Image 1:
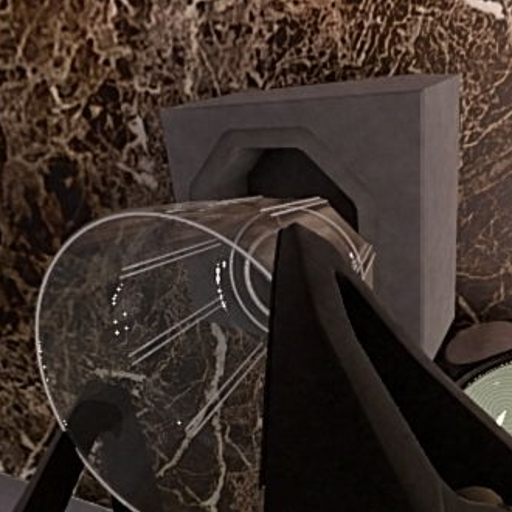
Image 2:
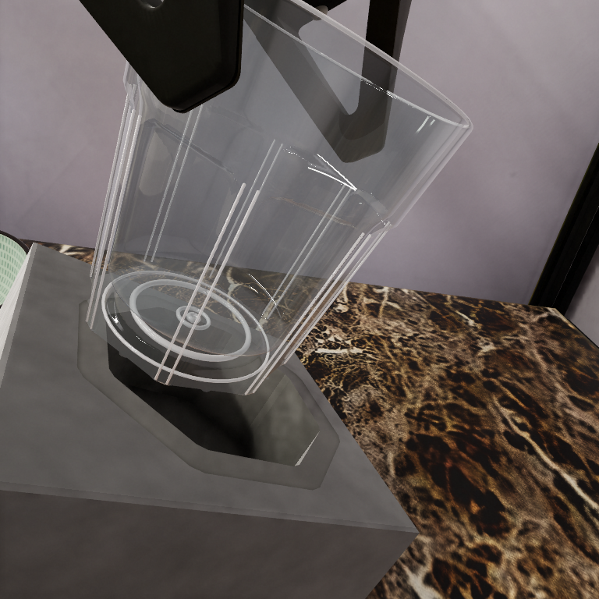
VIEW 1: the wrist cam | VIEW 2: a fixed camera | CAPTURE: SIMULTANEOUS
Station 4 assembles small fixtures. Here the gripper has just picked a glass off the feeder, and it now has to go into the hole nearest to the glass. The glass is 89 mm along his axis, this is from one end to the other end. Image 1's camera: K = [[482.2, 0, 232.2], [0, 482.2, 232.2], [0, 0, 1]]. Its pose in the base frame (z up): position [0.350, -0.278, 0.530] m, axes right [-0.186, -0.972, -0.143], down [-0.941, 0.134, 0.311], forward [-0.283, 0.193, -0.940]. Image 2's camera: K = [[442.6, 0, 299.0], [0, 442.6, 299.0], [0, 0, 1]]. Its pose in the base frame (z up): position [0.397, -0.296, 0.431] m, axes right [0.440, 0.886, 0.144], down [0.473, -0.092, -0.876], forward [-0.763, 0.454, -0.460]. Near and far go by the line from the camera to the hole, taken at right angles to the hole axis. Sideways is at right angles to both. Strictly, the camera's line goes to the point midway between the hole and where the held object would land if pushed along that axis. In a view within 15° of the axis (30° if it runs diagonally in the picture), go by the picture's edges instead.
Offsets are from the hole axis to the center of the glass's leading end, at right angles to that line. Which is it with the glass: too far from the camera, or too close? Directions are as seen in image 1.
Too close to the camera, 1.4 mm.
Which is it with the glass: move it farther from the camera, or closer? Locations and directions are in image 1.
Move it farther from the camera, 1.4 mm.
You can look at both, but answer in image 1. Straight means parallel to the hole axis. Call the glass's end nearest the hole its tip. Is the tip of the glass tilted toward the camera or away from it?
away
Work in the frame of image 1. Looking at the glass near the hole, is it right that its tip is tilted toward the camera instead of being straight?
No
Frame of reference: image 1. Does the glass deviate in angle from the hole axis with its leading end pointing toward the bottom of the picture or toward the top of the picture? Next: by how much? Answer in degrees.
Down, 1°
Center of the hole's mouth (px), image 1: (274, 235)
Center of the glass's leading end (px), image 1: (293, 275)
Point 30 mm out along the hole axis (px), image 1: (232, 263)
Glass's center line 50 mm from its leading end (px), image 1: (236, 323)
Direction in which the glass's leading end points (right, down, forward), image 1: [0.45, -0.21, 0.87]
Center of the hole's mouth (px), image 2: (219, 375)
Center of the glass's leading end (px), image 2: (191, 321)
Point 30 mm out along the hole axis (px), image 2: (268, 298)
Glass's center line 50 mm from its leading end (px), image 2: (256, 183)
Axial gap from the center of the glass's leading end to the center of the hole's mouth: 0.84 cm
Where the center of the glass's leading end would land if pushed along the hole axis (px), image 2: (179, 342)
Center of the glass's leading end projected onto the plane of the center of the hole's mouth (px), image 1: (303, 267)
